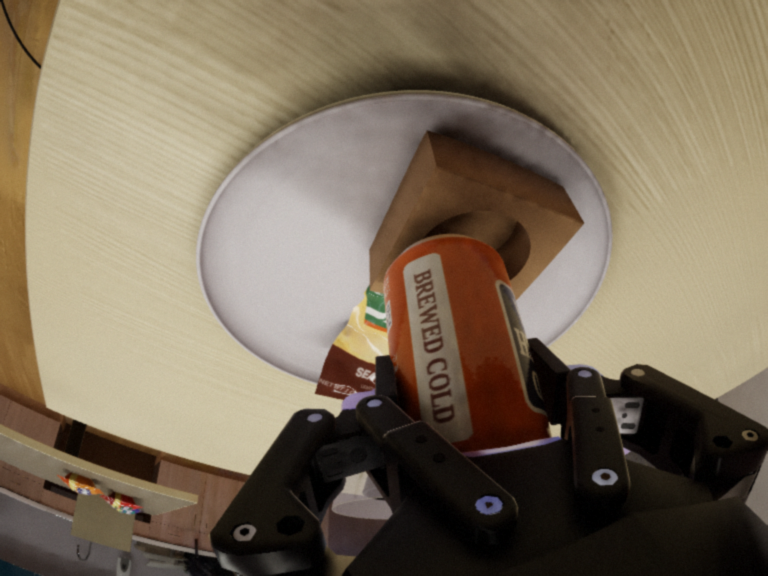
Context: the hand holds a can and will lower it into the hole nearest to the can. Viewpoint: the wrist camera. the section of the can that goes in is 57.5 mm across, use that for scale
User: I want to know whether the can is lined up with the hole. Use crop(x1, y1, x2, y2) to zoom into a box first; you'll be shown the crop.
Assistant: crop(240, 170, 640, 570)
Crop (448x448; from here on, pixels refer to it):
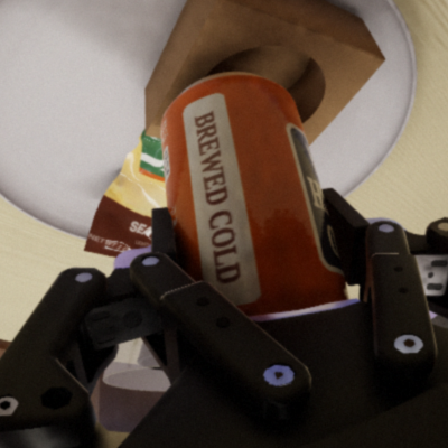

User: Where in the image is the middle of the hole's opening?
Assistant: (261, 98)

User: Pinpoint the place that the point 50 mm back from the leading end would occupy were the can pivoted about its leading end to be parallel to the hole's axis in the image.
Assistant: (242, 209)

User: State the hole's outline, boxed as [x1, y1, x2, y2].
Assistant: [196, 46, 325, 140]

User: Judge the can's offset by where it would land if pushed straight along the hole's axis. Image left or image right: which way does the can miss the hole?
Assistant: Image left

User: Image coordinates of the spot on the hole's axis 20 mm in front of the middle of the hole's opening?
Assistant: (270, 132)

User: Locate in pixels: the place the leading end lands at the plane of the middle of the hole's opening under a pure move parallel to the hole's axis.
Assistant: (224, 100)

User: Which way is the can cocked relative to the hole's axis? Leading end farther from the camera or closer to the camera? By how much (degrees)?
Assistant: Closer, 4.2°

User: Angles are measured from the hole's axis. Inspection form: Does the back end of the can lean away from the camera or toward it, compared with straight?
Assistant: The back end leans 4.2° away from the camera.

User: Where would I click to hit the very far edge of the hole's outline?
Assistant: (268, 138)

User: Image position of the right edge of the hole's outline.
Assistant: (325, 84)

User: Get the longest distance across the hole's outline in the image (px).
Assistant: 132 px

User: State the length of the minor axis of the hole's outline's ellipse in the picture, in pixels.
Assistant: 91 px

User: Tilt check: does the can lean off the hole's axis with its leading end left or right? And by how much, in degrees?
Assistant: Left, 1.2°

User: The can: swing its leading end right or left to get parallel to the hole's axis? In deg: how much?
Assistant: Right, 1.2°

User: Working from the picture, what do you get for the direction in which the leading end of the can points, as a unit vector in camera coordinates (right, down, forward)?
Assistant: [-0.07, -0.80, 0.60]

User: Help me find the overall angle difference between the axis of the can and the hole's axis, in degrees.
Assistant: 4.4°
